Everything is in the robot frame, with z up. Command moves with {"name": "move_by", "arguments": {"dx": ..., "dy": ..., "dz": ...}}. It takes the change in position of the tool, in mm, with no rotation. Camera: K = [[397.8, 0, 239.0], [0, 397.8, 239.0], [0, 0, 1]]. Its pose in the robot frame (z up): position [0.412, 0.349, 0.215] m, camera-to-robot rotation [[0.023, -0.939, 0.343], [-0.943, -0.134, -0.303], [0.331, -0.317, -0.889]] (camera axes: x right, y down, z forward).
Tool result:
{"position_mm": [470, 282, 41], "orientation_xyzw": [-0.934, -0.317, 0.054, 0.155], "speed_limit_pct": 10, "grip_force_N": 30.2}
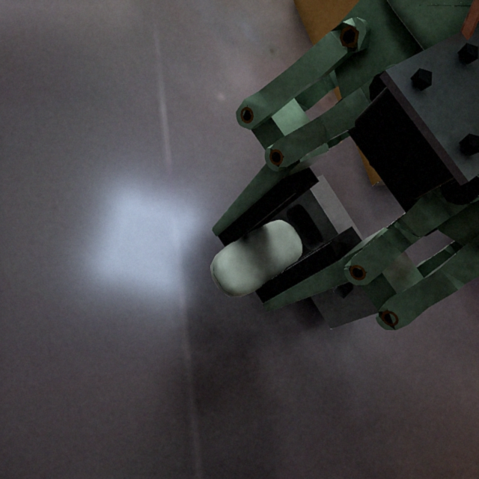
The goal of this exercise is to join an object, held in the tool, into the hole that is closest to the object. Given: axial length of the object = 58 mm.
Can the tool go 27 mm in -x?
{"name": "move_by", "arguments": {"dx": -27, "dy": 0, "dz": 0}}
